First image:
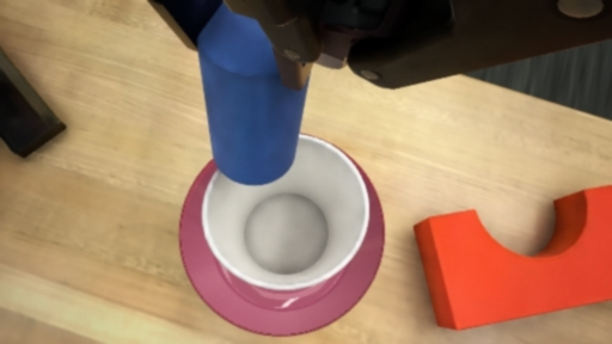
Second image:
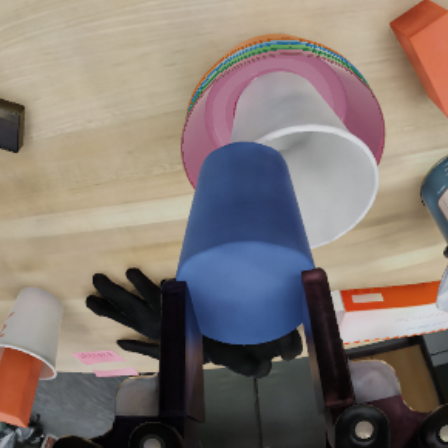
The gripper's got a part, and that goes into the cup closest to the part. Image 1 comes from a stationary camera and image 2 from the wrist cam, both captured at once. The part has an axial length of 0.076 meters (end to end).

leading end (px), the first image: (254, 149)
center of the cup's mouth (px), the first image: (286, 207)
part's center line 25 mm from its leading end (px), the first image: (256, 120)
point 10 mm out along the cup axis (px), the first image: (286, 202)
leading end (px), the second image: (244, 181)
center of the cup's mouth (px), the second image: (299, 198)
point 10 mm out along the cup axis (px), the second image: (302, 212)
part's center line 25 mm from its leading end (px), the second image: (246, 209)
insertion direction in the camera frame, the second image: [-0.08, -0.53, 0.85]
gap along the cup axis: 6.4 mm
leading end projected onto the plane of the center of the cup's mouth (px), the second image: (243, 172)
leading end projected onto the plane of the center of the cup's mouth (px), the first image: (255, 154)
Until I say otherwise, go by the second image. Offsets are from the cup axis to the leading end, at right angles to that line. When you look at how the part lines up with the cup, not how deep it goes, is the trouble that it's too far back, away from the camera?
No
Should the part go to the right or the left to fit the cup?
It should go to the right.
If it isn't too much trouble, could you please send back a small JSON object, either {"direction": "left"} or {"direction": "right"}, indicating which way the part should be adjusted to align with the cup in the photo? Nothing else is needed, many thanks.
{"direction": "right"}
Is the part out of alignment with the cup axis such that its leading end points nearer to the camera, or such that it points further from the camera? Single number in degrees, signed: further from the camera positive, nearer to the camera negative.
13
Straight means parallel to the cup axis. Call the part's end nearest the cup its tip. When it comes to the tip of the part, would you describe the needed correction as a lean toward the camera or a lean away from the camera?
Toward
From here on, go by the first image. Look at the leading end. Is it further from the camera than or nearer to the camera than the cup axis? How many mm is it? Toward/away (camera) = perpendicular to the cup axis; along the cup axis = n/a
28.9 mm further
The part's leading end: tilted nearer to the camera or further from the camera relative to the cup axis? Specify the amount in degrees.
11° nearer
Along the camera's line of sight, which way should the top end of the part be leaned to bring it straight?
Toward the camera
